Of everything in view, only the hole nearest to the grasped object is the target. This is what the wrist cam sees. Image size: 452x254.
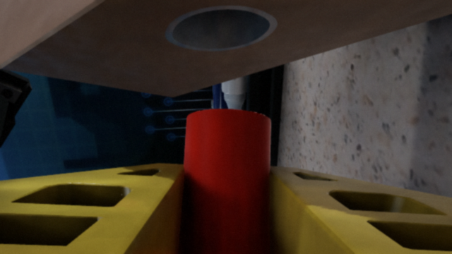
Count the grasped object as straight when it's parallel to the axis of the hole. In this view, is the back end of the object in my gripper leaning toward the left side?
Yes
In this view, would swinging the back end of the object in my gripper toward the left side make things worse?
Yes
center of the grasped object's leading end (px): [228, 119]
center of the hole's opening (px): [220, 31]
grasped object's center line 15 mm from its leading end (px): [225, 202]
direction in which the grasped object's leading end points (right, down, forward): [0.04, -0.98, 0.22]
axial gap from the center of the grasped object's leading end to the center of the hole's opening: 16.9 mm
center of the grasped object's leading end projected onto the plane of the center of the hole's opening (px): [221, 32]
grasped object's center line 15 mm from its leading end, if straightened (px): [235, 201]
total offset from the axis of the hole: 0.6 mm
